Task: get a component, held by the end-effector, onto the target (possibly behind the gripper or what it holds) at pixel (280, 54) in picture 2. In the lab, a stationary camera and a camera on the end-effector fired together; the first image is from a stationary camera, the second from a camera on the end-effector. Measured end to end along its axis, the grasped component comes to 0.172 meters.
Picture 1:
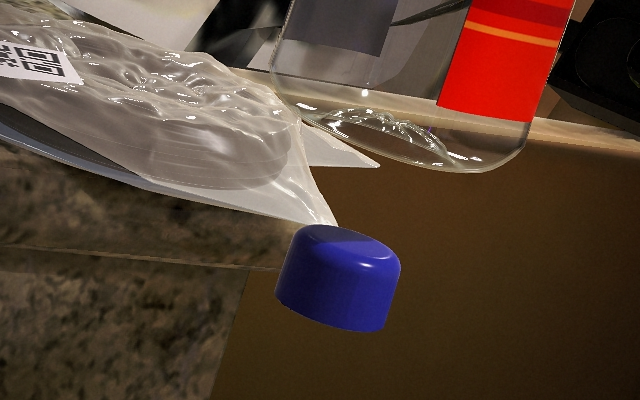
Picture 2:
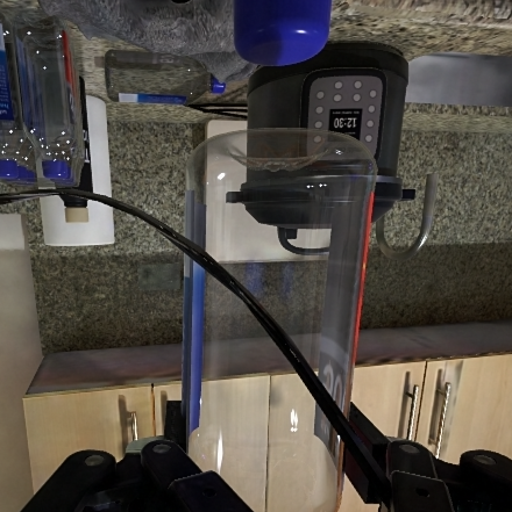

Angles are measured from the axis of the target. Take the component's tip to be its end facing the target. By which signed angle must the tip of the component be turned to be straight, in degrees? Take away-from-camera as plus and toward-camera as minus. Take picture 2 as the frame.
-4.4°

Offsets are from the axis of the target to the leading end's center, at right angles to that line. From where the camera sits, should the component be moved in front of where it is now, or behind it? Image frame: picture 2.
behind

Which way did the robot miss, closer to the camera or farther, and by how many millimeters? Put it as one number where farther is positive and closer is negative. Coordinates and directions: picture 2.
-1 mm

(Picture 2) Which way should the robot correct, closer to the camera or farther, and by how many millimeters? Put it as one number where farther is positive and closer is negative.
+1 mm
